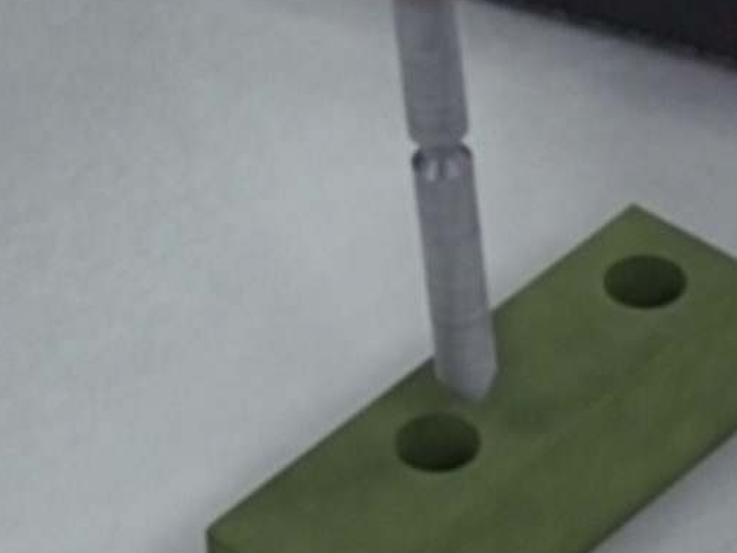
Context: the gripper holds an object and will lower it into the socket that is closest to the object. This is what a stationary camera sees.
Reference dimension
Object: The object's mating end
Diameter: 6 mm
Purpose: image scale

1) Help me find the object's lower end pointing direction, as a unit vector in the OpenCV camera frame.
[0.11, 0.75, 0.65]
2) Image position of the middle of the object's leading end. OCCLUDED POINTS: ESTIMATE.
(469, 394)
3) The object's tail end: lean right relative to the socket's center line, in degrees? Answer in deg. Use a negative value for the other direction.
-4
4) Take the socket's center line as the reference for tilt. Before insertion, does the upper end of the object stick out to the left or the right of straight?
left
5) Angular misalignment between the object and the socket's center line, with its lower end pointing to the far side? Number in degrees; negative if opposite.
0
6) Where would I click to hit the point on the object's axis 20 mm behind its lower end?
(451, 243)
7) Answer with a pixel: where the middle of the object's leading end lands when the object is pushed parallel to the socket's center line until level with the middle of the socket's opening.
(470, 443)
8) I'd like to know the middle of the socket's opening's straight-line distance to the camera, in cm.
41.2 cm
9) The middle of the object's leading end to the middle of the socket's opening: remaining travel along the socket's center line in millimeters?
6.7 mm
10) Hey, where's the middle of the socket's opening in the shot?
(437, 443)
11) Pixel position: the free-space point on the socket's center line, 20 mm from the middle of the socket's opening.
(432, 293)
